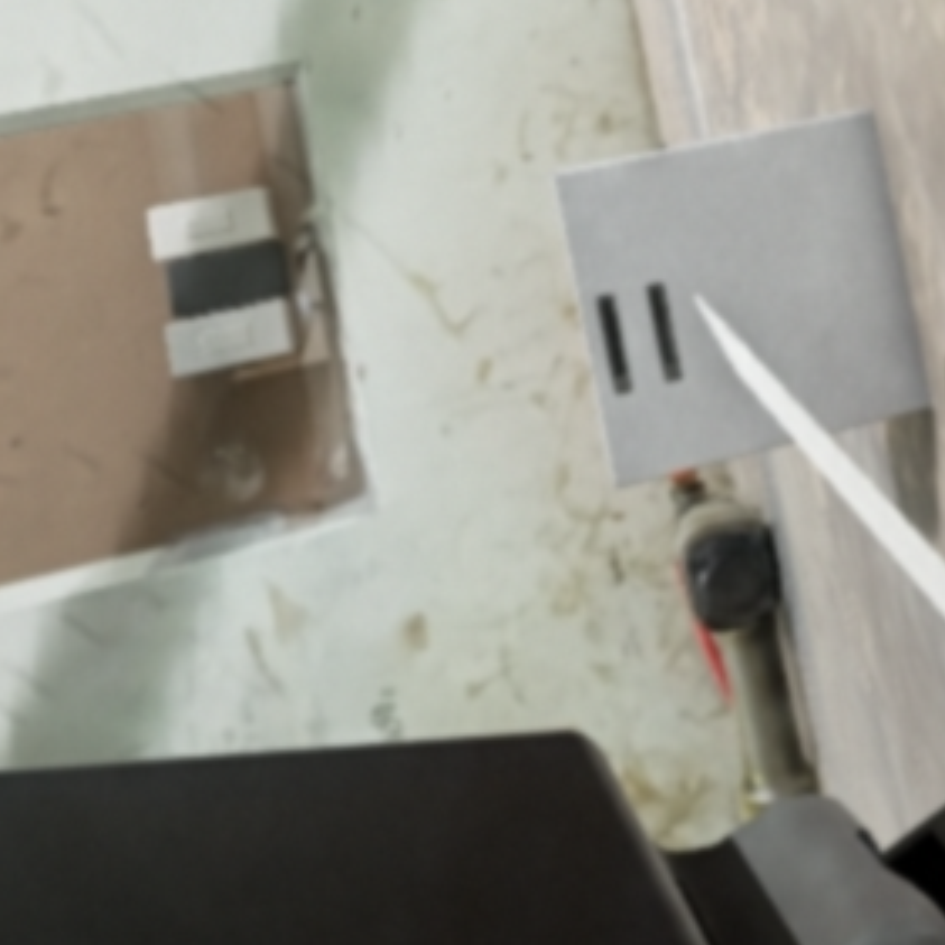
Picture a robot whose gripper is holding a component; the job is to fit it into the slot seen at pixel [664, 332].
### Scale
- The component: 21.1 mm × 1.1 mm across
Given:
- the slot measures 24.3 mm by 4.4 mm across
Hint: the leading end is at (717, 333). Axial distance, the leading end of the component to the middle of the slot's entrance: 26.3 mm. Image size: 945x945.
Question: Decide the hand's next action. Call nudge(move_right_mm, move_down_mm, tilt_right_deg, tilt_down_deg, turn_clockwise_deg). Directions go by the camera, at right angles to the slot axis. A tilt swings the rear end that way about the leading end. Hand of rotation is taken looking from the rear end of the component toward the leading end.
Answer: nudge(-9.0, 3.5, -7, -9, 19)
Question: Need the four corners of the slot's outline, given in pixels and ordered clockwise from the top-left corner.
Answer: (646, 285), (663, 281), (683, 379), (665, 383)
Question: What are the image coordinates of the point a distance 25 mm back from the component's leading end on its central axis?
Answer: (749, 369)
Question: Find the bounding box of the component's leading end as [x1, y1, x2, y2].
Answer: [693, 294, 740, 371]
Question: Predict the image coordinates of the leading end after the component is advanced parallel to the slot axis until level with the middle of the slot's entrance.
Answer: (701, 317)
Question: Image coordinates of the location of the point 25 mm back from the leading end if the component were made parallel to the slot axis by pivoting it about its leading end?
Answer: (735, 351)
